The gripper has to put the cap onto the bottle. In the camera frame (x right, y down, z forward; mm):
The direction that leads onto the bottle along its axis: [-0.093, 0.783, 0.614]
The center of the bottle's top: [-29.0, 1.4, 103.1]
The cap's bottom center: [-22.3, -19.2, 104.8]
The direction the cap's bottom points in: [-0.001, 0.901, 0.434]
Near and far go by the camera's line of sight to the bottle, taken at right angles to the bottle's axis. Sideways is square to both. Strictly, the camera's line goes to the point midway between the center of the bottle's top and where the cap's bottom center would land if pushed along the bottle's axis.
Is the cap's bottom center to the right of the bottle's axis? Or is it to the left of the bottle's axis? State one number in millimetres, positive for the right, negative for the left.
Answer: 8.3
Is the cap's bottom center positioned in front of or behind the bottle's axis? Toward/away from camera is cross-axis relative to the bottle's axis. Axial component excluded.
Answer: Behind
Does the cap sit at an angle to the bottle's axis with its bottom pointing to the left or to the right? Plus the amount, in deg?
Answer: Right, 2 degrees
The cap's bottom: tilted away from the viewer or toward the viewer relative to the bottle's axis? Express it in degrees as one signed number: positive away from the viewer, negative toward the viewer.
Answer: -13
